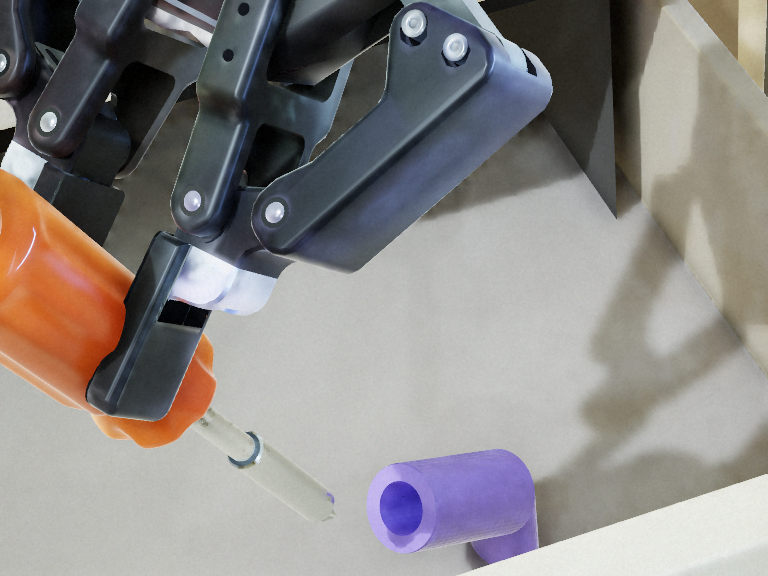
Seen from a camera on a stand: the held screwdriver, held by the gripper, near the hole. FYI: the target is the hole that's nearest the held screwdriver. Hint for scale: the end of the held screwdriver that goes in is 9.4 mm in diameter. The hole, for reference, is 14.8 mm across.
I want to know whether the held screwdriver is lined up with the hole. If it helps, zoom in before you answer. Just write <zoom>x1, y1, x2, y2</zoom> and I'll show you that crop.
<zoom>200, 316, 460, 576</zoom>
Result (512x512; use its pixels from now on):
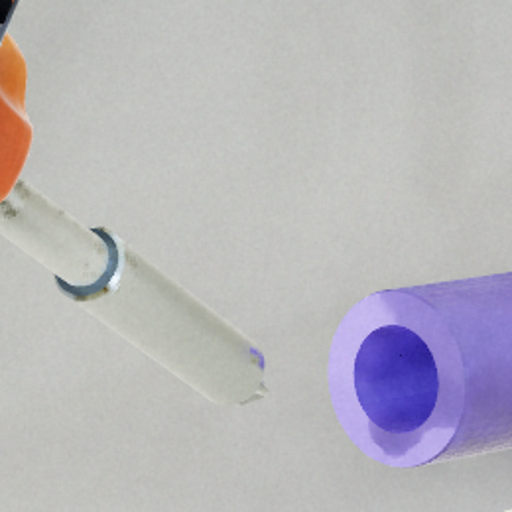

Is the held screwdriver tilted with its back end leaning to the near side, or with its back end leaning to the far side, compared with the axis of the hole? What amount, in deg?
near side, 22°

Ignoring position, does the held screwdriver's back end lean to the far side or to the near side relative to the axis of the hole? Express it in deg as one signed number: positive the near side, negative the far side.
22
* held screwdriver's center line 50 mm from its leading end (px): [112, 281]

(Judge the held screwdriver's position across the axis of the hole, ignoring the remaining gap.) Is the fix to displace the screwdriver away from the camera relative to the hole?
Yes

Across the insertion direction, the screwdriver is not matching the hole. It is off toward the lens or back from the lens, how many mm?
Toward the lens, 2 mm.

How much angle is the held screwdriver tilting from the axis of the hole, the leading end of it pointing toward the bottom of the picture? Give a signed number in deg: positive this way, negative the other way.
19

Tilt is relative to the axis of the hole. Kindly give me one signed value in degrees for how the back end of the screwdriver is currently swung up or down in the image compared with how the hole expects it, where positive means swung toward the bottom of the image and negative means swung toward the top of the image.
-19°
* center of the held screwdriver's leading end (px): [263, 394]
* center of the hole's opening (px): [395, 379]
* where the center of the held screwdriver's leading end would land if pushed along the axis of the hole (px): [403, 371]
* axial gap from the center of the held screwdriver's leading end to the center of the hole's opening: 29 mm
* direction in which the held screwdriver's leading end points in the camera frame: [0.35, 0.36, 0.87]
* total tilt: 29°
